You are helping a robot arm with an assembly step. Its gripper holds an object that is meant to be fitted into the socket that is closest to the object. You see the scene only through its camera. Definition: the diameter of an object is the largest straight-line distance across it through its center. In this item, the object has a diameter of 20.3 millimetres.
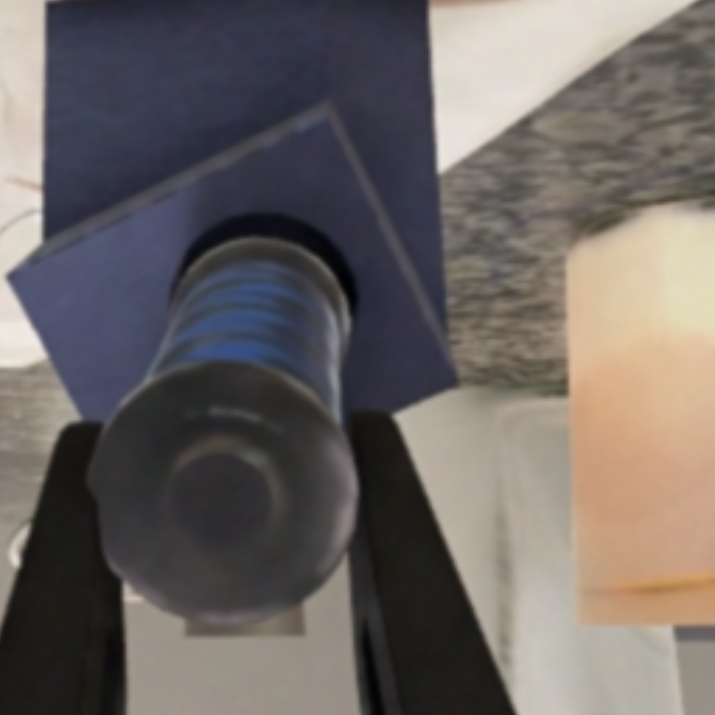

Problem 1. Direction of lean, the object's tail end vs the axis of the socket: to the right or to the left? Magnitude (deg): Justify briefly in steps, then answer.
Leading end at (259,323)
50 mm back along its center line: (227,467)
If it were straight, that would be at (219,478)
The difference has a component of 8.6 px to the right
At about 12.43 px/mm, that's 8.6 / 12.43 = 0.7 mm
Its tail end leans asin(0.7 / 50) = 1° that way, so its leading end points to the left
Final answer: right, 1°
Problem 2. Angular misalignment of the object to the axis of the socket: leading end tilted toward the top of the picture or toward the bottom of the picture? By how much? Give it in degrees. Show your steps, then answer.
Leading end at (259,323)
50 mm back along its center line: (227,467)
If it were straight, that would be at (219,478)
The difference has a component of 11.4 px toward the top of the picture
At about 11.77 px/mm, that's 11.4 / 11.77 = 1.0 mm
Its tail end leans asin(1.0 / 50) = 1° that way, so its leading end points toward the bottom of the picture
Final answer: down, 1°
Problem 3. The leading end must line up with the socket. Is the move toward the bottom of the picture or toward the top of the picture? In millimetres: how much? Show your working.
Leading end at (259,323), socket at (263,305)
Gap along the axis ≈ 17.1 mm
Pushed straight in, it lands at (268,289)
Its miss has a component of 16.0 px toward the top of the picture
Scale that way ≈ 7.65 px/mm
Offset = 16.0 / 7.65 = 2.1 mm
Final answer: down, 2.1 mm
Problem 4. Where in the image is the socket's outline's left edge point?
(168,302)
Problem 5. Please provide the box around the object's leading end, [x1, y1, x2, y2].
[171, 236, 349, 408]
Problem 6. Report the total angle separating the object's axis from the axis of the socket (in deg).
1°
